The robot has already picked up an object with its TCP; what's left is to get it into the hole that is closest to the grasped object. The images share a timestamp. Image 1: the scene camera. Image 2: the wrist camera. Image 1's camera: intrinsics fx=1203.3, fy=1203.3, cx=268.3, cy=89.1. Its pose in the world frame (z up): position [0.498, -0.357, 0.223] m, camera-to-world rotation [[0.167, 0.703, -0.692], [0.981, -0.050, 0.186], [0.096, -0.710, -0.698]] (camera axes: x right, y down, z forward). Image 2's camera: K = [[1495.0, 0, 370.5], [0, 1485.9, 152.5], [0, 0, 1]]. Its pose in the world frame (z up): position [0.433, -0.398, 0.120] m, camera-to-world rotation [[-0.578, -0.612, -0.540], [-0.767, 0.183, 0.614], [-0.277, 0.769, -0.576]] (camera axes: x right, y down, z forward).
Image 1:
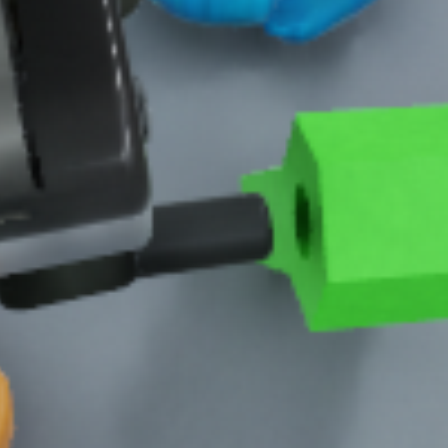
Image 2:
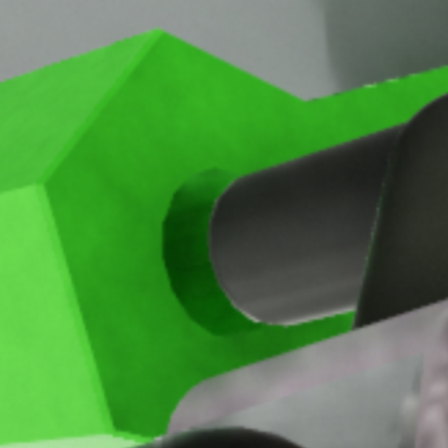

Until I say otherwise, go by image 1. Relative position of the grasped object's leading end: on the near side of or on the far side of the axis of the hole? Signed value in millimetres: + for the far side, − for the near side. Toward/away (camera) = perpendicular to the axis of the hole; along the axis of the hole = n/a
-4.2
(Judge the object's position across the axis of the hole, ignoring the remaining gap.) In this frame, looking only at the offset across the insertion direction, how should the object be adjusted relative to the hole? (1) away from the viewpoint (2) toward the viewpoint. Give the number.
1
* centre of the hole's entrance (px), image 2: (226, 252)
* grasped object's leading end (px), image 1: (267, 224)
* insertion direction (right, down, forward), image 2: [-0.77, 0.18, 0.61]
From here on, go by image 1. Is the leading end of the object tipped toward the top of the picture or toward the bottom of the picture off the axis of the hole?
up
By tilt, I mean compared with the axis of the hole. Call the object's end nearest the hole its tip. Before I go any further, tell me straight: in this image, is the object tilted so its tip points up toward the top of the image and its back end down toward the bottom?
Yes
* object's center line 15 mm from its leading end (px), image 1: (181, 236)
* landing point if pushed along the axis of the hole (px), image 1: (307, 222)
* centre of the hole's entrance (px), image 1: (302, 221)
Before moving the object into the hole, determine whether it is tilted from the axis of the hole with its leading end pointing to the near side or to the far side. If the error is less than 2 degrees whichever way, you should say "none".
none
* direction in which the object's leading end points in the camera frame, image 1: [0.97, -0.11, 0.20]
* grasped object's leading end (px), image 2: (254, 253)
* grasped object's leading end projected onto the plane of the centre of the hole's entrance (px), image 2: (191, 265)
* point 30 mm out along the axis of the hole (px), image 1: (131, 234)
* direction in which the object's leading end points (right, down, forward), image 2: [-0.74, 0.24, 0.63]
